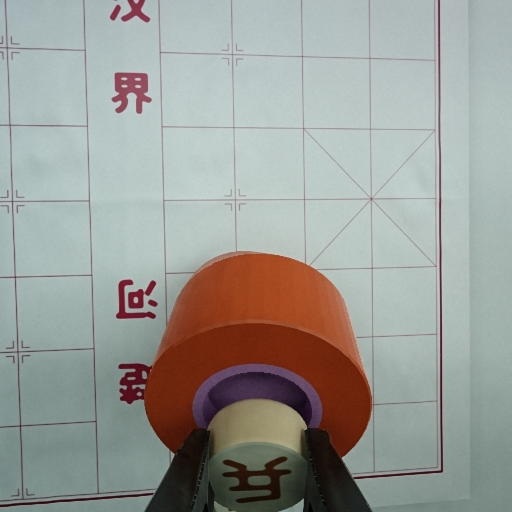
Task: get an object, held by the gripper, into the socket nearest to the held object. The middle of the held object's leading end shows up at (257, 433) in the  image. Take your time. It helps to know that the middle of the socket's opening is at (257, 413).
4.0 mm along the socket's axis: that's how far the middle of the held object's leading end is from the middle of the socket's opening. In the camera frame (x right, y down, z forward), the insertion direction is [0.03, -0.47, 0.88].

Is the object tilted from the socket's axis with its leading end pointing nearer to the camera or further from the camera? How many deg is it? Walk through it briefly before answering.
Leading end at (257, 433)
10 mm back along its center line: (257, 470)
If it were straight, that would be at (256, 471)
The difference has a component of 0.7 px nearer to the camera
At about 2.84 px/mm, that's 0.7 / 2.84 = 0.2 mm
Its rear end leans asin(0.2 / 10) = 1° that way, so its leading end points further from the camera
Answer: Further, 1°

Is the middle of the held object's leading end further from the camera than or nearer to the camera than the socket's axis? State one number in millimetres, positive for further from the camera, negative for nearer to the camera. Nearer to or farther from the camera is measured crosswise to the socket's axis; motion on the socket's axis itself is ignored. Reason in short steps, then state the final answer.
Leading end at (257, 433), socket at (257, 413)
Gap along the axis ≈ 4.0 mm
Pushed straight in, it lands at (258, 419)
Its miss has a component of 6.9 px further from the camera
Scale that way ≈ 2.76 px/mm
Offset = 6.9 / 2.76 = 2.5 mm
Answer: +2.5

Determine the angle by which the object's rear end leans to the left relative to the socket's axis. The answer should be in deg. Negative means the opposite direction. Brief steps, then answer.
Leading end at (257, 433)
10 mm back along its center line: (257, 470)
If it were straight, that would be at (256, 471)
The difference has a component of 1.3 px to the right
At about 4.46 px/mm, that's 1.3 / 4.46 = 0.3 mm
Its rear end leans asin(0.3 / 10) = 2° that way, so its leading end points to the left
Answer: -2

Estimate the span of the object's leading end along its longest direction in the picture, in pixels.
101 px

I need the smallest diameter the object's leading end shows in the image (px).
70 px

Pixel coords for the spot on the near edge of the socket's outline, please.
(258, 371)

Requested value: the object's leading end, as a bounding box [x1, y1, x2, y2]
[207, 396, 308, 466]

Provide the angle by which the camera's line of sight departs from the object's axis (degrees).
50°

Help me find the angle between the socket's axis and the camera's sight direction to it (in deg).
49°

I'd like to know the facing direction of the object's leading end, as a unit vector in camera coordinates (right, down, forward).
[0.00, -0.45, 0.89]
